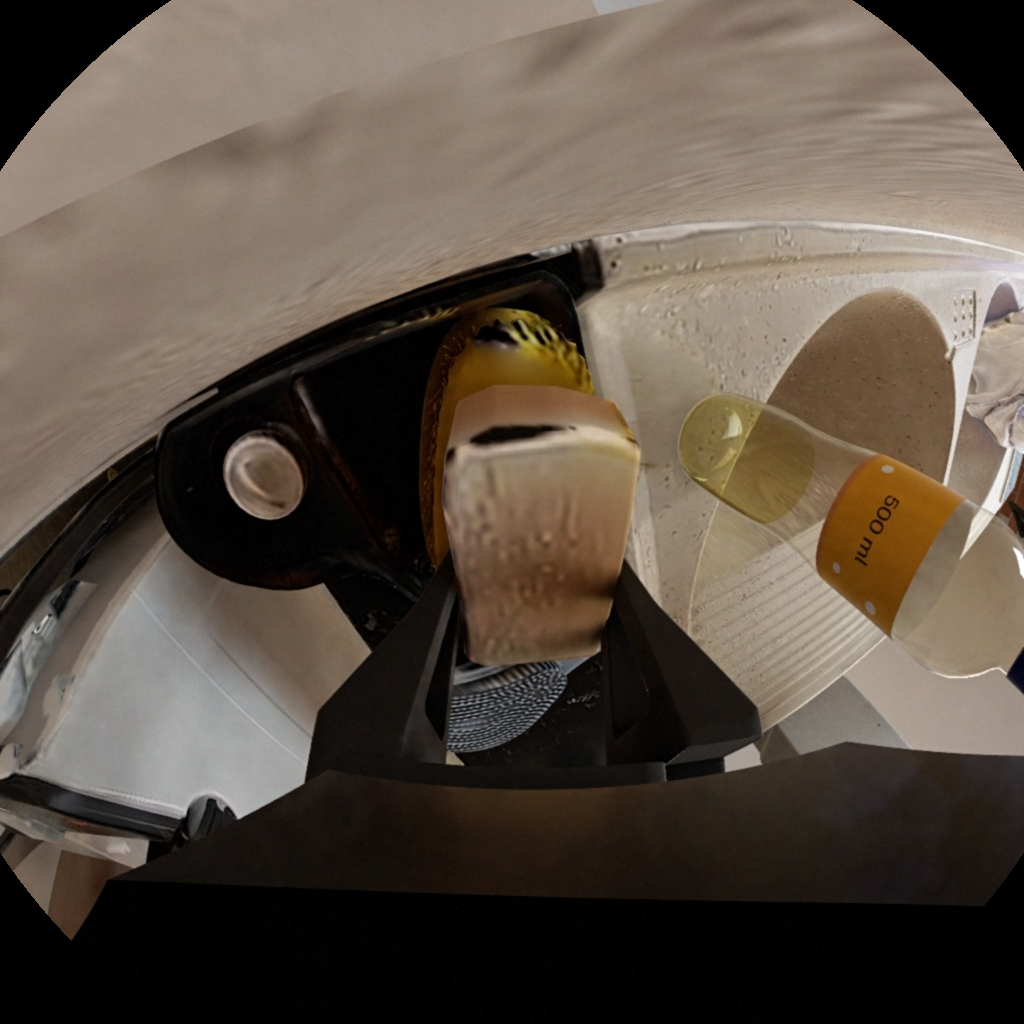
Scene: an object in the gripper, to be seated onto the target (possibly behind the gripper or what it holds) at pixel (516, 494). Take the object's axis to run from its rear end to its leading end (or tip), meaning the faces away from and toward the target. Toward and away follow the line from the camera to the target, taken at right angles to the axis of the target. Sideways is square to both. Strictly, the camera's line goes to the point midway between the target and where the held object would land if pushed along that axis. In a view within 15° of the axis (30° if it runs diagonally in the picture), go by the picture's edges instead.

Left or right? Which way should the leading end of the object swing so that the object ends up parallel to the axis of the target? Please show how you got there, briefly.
Leading end at [532, 513]
30 mm back along its center line: [534, 582]
If it were straight, that would be at [563, 564]
The difference has a component of 34.8 px left
At about 3.74 px/mm, that's 34.8 / 3.74 = 9.3 mm
Its rear end leans asin(9.3 / 30) = 18° that way, so its leading end points right
Answer: left
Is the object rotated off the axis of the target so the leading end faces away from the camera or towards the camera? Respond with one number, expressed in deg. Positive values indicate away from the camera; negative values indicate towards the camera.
-3
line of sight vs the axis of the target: 28 degrees
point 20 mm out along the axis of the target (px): [531, 520]
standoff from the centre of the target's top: 16.8 mm
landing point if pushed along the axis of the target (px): [519, 492]
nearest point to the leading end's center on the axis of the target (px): [529, 516]
